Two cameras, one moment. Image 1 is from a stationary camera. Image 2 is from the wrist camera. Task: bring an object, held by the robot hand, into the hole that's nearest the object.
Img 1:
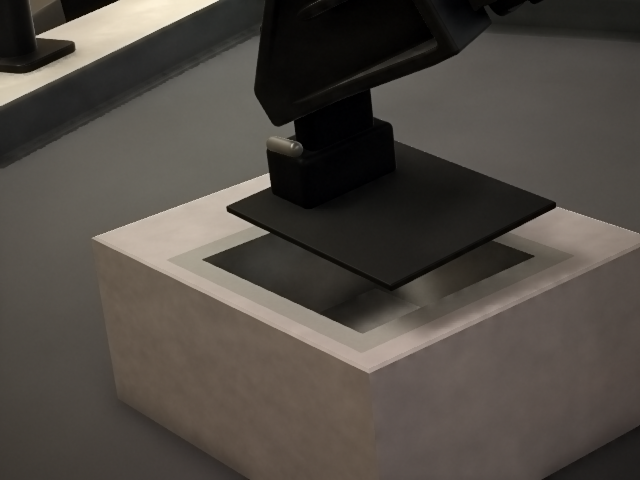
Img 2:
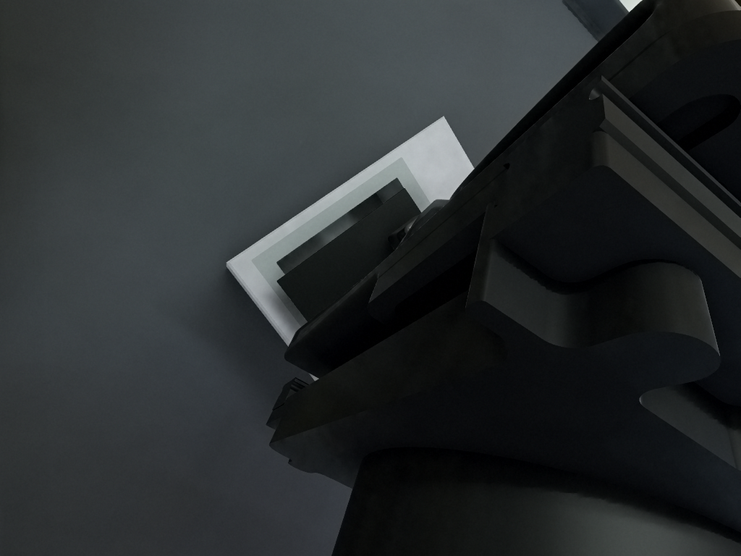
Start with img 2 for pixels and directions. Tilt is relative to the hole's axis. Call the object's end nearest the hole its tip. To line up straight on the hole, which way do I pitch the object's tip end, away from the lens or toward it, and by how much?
Toward the lens, 4°
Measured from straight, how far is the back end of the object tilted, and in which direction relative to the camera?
4°, toward the camera
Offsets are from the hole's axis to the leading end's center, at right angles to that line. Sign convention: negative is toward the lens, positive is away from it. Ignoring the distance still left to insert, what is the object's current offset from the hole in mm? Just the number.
-3.0
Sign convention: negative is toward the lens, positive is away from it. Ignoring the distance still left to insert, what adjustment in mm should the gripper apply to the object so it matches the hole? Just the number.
3.0
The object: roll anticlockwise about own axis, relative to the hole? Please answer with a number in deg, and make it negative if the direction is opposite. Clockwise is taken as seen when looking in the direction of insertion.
0
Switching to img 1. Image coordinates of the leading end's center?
(388,210)
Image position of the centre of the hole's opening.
(364,257)
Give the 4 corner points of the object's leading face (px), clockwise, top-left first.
(226,212), (385,141), (557,208), (391,292)
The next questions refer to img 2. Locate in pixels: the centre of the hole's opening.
(376,270)
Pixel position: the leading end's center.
(381,287)
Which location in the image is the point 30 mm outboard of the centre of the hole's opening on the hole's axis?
(401,269)
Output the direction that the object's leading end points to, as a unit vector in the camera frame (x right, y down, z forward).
[-0.27, 0.01, 0.96]
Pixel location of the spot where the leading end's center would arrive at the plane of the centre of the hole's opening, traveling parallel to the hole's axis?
(370,286)
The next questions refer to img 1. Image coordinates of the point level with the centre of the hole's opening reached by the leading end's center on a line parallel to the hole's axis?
(392,259)
